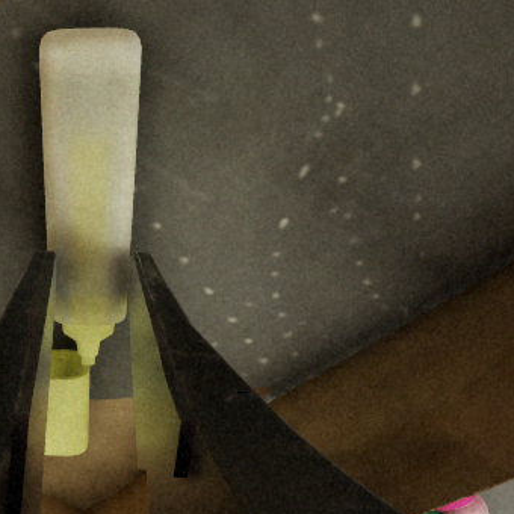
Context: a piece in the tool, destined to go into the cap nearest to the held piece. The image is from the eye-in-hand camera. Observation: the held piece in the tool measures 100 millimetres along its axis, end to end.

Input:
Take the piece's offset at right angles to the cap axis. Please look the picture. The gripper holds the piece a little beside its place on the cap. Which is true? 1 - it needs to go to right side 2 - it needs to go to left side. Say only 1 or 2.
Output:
2
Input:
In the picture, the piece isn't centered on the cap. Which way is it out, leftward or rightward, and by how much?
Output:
Rightward, 11.1 mm
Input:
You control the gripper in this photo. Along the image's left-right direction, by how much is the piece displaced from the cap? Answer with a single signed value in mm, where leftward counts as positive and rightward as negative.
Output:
-11.1 mm
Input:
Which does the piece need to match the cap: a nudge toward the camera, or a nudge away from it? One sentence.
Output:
It needs a nudge away from the camera.
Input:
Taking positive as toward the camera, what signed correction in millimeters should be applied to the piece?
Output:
-2.3 mm
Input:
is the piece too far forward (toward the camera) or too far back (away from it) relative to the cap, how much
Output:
too far forward, 2.3 mm
